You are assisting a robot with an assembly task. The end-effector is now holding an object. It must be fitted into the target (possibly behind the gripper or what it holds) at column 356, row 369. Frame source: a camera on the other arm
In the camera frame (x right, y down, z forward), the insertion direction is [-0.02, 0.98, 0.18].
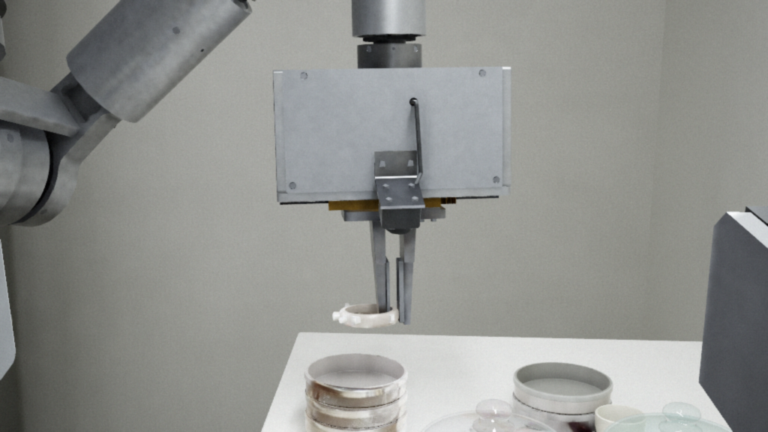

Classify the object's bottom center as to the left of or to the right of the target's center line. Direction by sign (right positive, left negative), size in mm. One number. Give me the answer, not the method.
8.2

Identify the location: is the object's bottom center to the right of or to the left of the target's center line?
Right

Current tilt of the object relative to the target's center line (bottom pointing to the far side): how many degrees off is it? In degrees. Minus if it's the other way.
-4

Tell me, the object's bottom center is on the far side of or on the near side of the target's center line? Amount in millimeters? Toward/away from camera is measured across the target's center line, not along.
Far side, 14.1 mm

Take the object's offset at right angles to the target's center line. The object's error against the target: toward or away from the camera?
Away
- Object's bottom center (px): (369, 322)
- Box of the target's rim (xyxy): [307, 354, 404, 387]
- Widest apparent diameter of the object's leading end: 58 px
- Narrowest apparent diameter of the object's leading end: 13 px
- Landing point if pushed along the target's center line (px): (368, 362)
